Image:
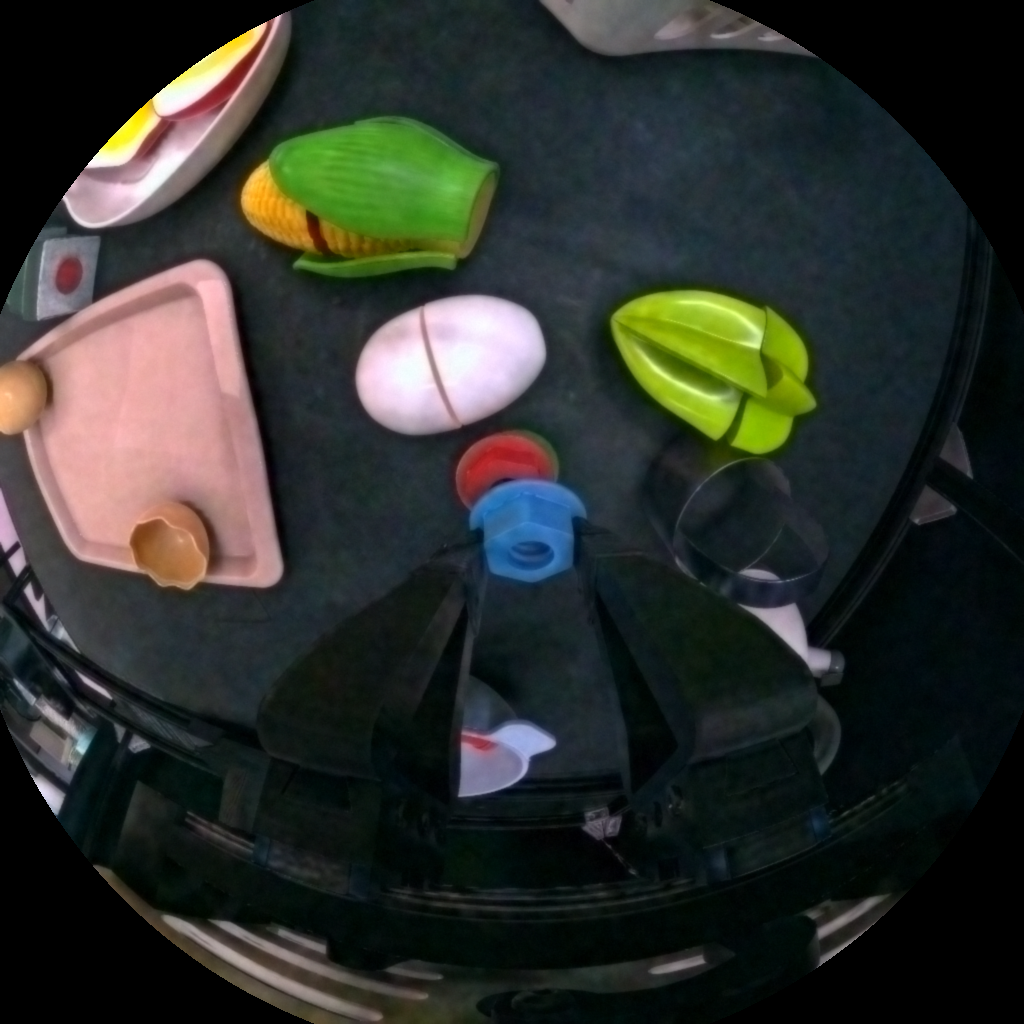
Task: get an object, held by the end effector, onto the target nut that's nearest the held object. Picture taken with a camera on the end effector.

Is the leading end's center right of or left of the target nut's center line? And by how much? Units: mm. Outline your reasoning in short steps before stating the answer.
Leading end at (527, 521), target nut at (507, 496)
Gap along the axis ≈ 12.4 mm
Pushed straight on, it lands at (523, 500)
Its miss has a component of 15.4 px right
Scale that way ≈ 3.11 px/mm
Offset = 15.4 / 3.11 = 5.0 mm
Final answer: right, 5.0 mm
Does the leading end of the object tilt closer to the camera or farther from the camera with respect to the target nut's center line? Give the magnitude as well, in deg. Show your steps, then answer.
If it were straight, the object would be seen about 33° from end-on
It's seen about 47° from end-on
Its rear end leans 47 - 33 = 14° farther from the camera, so its leading end points closer to the camera
Final answer: closer, 14°
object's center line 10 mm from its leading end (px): (529, 547)
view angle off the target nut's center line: 29°
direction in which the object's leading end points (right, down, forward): [-0.02, -0.72, 0.70]
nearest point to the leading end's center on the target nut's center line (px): (510, 517)
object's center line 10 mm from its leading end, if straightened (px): (531, 540)
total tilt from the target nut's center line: 15°
